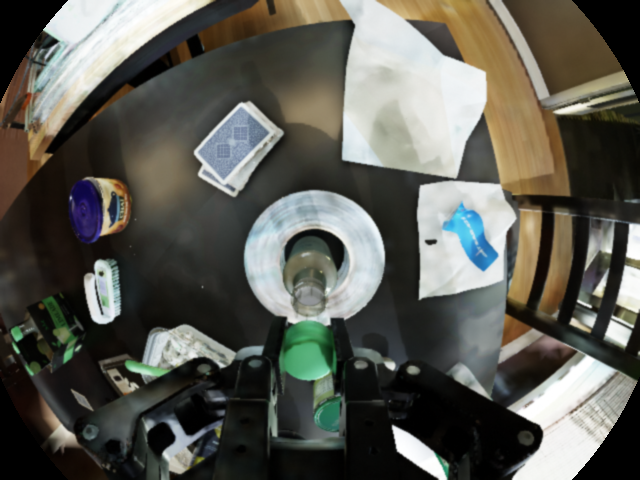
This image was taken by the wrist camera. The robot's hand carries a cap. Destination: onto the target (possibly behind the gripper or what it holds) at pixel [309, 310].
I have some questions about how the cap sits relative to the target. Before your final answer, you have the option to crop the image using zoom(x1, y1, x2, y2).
zoom(260, 270, 370, 380)
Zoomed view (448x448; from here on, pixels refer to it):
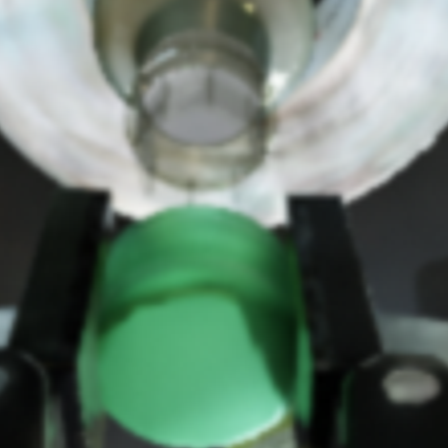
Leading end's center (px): x=197, y=286
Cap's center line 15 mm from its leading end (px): x=197, y=356
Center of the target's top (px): x=199, y=165
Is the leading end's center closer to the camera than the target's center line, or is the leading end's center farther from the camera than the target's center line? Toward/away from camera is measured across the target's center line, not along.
Farther
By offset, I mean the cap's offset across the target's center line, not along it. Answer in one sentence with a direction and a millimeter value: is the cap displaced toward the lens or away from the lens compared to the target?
It is displaced 5.8 mm away from the lens.
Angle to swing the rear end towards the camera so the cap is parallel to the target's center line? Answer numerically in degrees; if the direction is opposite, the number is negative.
0.7
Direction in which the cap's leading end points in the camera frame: [-0.04, -0.17, 0.98]
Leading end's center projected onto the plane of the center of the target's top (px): x=200, y=199
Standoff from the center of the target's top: 24.5 mm
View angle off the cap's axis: 33.7 deg
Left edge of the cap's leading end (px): x=99, y=282
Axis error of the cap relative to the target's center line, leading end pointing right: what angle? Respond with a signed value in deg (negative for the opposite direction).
-0.5
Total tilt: 0.9 deg
